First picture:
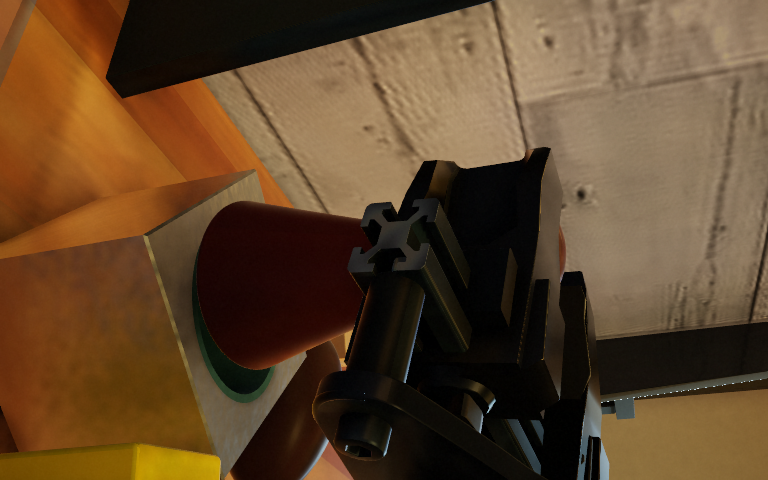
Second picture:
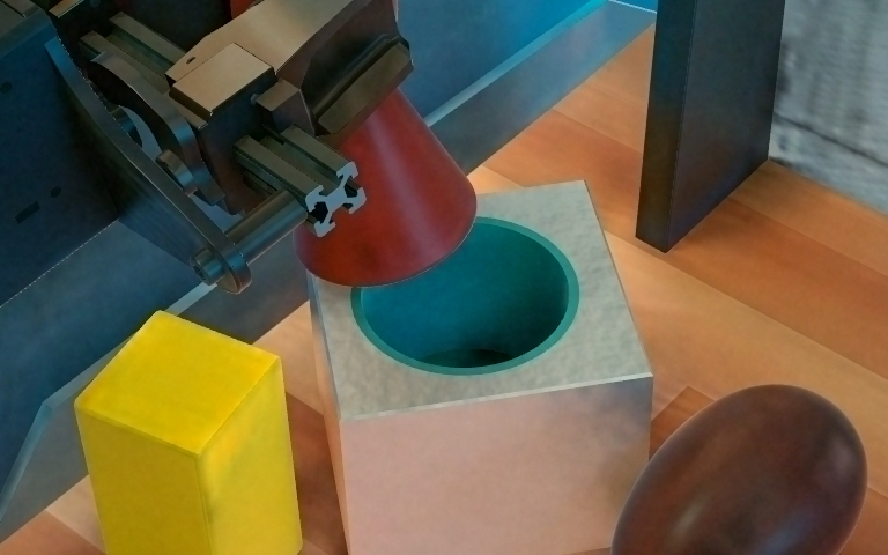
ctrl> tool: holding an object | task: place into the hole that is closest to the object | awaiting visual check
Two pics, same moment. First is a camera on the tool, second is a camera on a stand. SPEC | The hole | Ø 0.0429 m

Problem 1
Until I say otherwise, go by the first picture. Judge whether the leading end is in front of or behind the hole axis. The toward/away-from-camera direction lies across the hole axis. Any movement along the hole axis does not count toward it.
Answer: In front
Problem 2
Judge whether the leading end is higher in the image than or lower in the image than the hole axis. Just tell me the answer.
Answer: Higher
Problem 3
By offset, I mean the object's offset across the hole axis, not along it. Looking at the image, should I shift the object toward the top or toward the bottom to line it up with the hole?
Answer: Shift it toward the bottom of the image.
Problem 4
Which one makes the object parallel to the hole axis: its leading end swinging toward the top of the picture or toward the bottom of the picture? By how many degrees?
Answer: Down, 1 deg
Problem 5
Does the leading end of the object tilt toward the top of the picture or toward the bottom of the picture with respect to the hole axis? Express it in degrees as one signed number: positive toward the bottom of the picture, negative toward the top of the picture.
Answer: -1
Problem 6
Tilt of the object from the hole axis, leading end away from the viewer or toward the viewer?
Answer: Away
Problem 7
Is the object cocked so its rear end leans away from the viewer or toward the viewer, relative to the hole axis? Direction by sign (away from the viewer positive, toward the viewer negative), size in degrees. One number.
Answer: -11
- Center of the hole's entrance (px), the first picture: (240, 309)
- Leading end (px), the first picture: (251, 284)
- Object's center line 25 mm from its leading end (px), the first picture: (345, 272)
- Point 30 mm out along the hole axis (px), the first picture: (350, 294)
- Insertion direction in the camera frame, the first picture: [-0.95, 0.15, 0.26]
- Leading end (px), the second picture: (385, 223)
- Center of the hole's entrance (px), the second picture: (465, 292)
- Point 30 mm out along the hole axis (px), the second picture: (462, 182)
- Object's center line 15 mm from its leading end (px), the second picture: (367, 168)
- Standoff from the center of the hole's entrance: 12 mm
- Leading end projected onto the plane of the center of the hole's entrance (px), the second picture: (388, 266)
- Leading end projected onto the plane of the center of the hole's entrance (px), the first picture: (204, 291)
